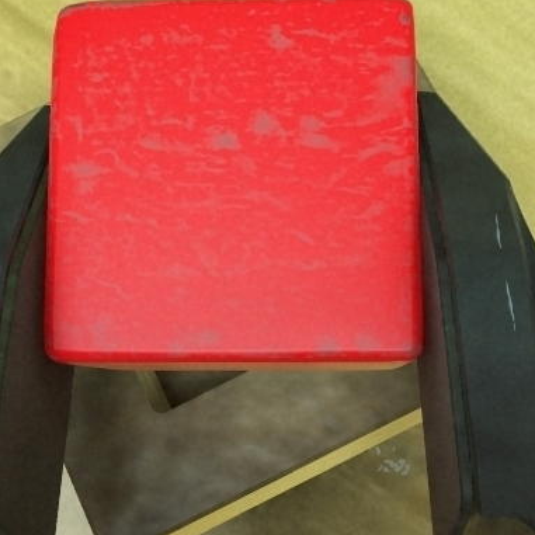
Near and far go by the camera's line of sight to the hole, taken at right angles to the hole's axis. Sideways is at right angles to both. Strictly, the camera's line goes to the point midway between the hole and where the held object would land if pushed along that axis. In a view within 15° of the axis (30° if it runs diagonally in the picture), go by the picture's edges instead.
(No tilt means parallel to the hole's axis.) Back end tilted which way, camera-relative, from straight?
Toward the camera.
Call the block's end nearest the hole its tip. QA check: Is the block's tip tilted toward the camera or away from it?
The tip is tilted 6° away from the camera.
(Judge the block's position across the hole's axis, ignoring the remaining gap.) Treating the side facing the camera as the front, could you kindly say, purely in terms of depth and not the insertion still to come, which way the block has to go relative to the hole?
Toward the back
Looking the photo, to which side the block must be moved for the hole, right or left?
Left
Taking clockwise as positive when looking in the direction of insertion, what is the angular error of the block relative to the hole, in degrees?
26°
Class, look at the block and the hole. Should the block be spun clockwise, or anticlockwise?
anticlockwise
